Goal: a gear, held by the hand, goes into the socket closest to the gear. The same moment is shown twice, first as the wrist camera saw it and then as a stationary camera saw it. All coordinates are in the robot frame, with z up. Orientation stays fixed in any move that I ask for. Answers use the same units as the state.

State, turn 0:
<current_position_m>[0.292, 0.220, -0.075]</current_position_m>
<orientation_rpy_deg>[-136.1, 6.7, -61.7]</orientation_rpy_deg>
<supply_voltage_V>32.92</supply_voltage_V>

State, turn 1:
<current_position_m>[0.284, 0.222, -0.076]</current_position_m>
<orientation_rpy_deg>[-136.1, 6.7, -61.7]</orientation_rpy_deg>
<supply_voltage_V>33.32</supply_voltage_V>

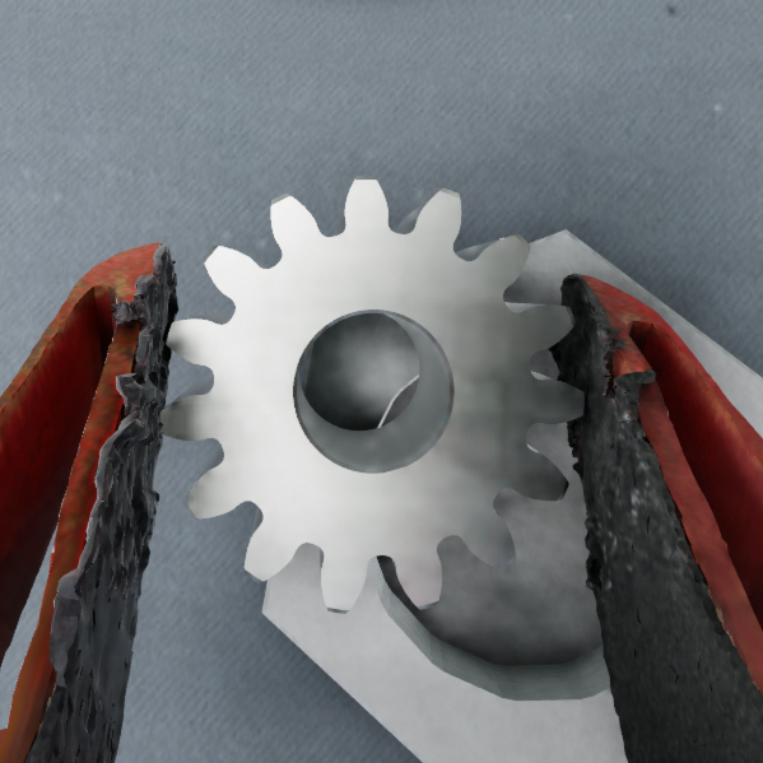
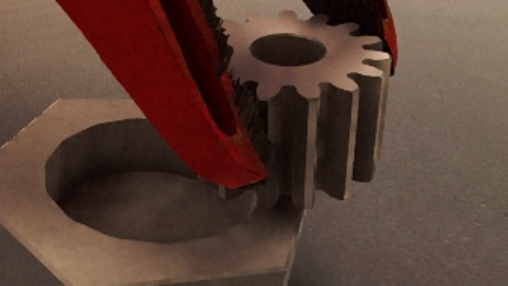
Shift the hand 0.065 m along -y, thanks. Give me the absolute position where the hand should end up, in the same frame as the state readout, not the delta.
[0.284, 0.157, -0.076]
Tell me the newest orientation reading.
[-136.1, 6.7, -61.7]
